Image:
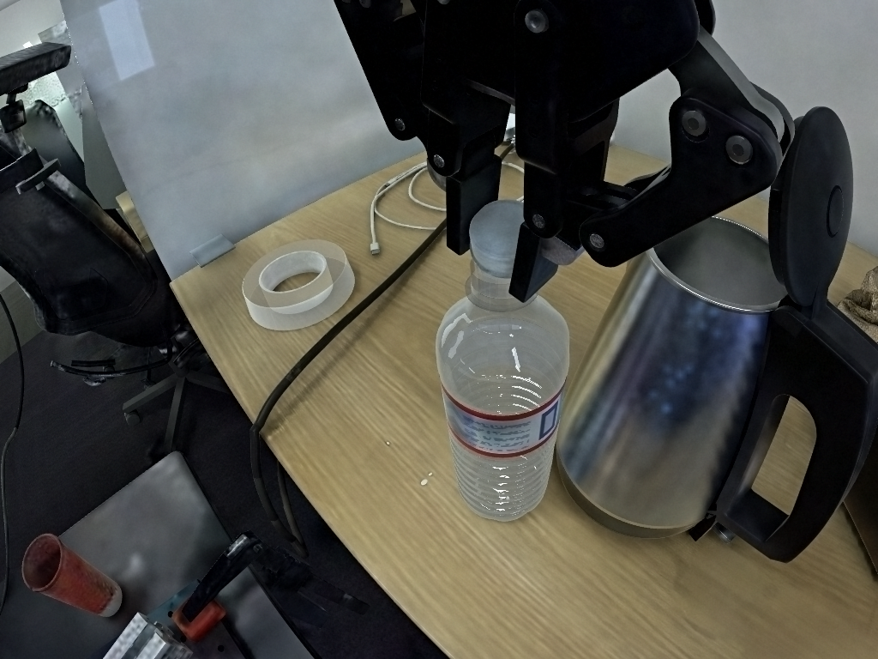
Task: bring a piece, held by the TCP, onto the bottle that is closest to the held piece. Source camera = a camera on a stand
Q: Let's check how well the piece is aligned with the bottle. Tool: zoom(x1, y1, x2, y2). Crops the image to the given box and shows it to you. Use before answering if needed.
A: zoom(410, 160, 550, 300)
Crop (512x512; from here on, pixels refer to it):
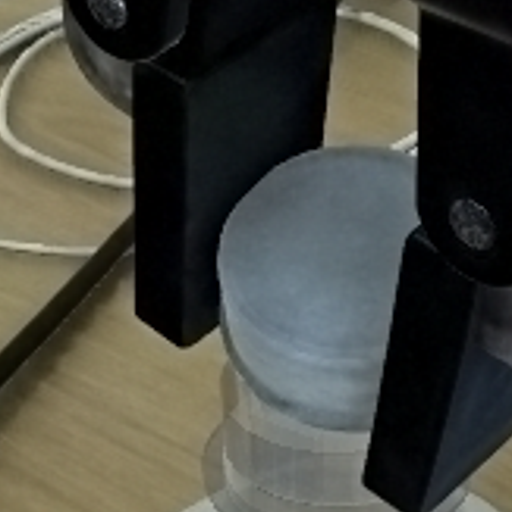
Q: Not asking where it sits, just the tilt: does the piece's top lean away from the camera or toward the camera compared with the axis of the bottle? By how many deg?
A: Toward, 24°
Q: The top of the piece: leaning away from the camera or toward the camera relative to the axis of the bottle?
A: Toward
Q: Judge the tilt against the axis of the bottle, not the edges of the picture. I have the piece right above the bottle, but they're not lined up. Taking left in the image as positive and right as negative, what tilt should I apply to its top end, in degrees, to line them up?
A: -3°
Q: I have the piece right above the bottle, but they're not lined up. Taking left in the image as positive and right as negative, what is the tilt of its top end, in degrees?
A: 3°
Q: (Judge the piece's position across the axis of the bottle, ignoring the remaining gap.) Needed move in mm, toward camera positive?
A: -2 mm
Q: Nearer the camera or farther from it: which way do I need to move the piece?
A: Farther from it.
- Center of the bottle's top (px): (335, 378)
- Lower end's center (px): (359, 311)
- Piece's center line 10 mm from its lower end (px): (353, 257)
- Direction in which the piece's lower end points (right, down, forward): [0.19, 0.37, 0.91]
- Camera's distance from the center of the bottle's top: 17.8 cm
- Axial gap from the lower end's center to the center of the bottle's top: 10 mm
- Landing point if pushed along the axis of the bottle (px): (360, 391)
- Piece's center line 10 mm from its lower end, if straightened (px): (357, 228)
